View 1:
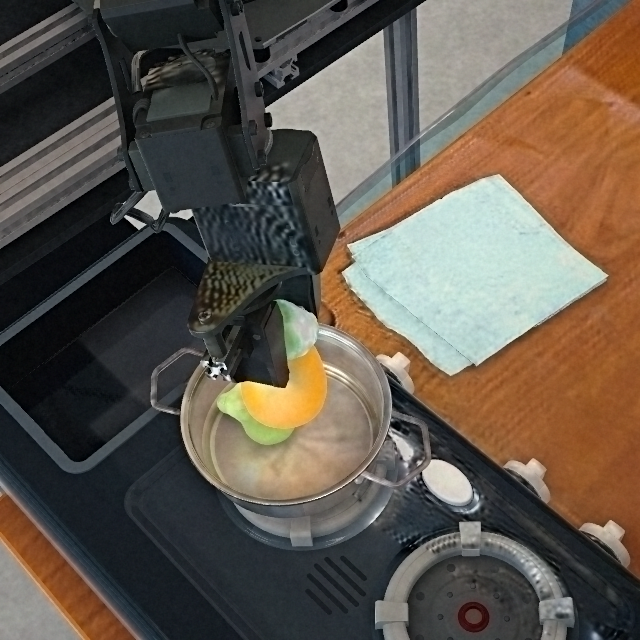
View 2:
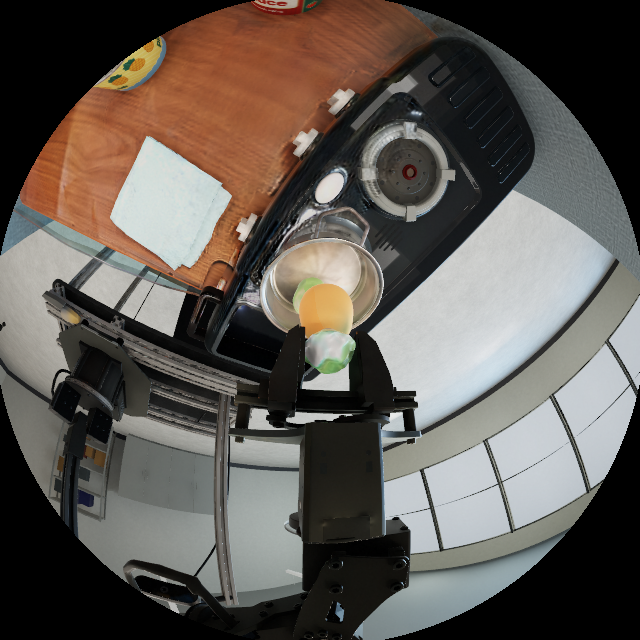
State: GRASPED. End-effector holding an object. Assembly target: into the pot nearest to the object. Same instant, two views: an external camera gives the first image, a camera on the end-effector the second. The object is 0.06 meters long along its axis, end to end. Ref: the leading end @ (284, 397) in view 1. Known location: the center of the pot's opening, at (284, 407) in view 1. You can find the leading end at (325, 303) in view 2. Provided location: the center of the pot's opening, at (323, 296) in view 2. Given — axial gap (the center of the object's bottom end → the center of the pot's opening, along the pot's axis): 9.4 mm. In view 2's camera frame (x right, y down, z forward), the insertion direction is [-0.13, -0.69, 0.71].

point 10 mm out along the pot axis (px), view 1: (282, 396)
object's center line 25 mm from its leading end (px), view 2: (327, 325)
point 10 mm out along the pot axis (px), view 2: (325, 304)
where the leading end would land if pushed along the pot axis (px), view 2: (323, 295)
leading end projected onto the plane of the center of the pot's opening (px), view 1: (287, 408)
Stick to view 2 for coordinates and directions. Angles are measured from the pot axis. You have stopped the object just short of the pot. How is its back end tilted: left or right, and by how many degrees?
Left, 6°
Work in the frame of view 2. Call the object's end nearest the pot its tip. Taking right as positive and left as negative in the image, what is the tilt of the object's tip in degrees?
6°
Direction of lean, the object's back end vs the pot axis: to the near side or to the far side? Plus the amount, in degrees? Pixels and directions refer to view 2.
5 degrees to the near side
